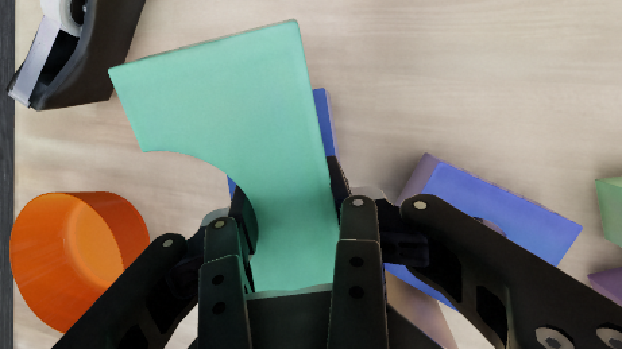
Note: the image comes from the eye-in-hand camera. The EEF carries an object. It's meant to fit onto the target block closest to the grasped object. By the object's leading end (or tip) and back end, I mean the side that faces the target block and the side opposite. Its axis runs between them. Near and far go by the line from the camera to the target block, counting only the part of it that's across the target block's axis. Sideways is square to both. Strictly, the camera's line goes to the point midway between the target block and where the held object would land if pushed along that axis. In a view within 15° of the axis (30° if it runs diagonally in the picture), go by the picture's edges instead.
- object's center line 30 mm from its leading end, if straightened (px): (239, 186)

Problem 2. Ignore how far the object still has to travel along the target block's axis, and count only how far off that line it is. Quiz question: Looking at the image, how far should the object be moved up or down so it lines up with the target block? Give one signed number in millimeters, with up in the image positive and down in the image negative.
+5.1 mm

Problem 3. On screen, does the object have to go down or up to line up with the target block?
Up
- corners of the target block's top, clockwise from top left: (214, 106), (325, 86), (343, 205), (232, 213)

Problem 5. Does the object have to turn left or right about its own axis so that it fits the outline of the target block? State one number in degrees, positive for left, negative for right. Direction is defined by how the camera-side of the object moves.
-1.4

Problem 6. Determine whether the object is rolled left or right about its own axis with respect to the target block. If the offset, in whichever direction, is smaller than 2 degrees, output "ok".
ok
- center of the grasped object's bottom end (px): (259, 173)

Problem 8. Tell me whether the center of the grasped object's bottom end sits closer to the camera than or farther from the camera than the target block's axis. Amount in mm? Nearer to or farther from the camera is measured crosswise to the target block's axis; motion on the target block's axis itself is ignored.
farther, 4.7 mm

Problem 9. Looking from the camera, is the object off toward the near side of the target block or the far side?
Far side
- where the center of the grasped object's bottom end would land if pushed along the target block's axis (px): (274, 163)

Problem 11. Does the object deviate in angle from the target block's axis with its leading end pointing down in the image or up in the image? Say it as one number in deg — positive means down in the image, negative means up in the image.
-21.2
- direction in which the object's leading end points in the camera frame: [0.07, -0.36, 0.93]
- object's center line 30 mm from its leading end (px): (253, 205)

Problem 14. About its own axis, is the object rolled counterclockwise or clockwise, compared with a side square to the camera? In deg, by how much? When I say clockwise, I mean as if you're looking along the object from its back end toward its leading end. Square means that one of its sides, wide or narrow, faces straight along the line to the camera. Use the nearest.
counterclockwise, 23.8 degrees
